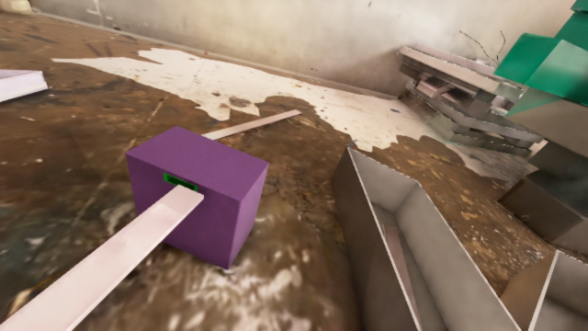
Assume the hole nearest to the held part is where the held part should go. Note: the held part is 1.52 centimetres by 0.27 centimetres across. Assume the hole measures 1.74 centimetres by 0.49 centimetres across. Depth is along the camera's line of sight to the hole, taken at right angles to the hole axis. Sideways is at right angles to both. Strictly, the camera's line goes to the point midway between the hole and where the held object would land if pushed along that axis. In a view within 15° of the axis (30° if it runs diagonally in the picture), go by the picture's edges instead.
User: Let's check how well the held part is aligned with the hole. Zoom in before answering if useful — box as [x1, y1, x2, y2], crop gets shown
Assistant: [110, 140, 260, 290]
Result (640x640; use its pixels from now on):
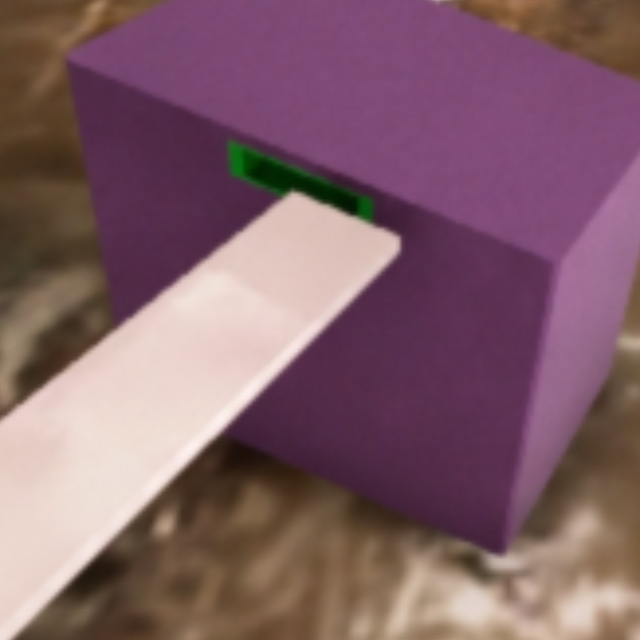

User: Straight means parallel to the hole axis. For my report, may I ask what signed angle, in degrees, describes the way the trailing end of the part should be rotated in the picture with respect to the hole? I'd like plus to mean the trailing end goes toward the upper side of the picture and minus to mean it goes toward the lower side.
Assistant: -2°

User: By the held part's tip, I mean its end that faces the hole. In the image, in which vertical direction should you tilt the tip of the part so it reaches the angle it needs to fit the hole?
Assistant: Up

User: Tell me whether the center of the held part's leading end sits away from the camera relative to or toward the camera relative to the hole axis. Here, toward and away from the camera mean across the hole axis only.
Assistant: toward

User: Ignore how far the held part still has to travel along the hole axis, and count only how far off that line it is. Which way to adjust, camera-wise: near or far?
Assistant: Far.

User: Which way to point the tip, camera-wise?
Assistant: Toward the camera.

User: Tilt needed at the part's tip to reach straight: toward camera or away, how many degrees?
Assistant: Toward, 2°
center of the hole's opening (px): (300, 186)
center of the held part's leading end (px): (345, 221)
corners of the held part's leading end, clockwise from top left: (292, 191), (400, 236), (398, 252), (292, 207)
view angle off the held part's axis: 52°
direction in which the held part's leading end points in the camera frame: [0.25, -0.46, 0.85]
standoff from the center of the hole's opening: 5.2 mm
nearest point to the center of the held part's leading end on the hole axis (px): (274, 209)
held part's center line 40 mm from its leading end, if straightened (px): (73, 477)
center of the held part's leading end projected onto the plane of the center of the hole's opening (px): (370, 198)
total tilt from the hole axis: 3°
